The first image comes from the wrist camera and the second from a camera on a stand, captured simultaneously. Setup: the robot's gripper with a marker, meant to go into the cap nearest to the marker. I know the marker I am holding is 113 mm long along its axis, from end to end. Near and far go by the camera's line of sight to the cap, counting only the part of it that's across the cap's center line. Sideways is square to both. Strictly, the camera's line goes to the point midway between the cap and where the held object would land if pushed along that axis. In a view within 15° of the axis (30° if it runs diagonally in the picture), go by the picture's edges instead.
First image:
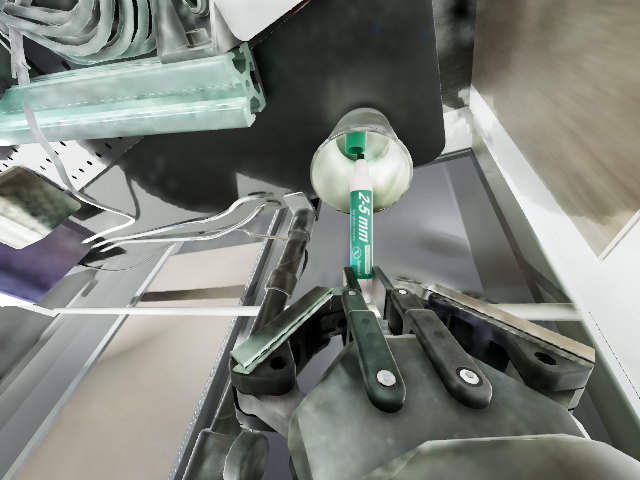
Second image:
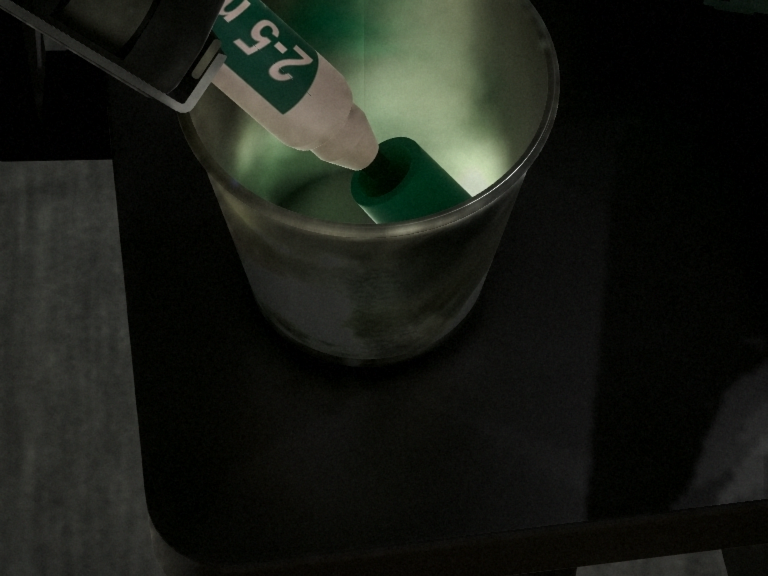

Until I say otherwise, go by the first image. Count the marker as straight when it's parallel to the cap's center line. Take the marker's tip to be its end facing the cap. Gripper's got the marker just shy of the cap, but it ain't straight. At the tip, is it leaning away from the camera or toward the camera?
Toward
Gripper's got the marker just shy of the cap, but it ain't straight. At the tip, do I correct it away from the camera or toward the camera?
Away
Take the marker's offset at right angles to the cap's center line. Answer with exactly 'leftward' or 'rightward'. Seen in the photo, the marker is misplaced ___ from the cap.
rightward
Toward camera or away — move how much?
4 mm away from the camera.
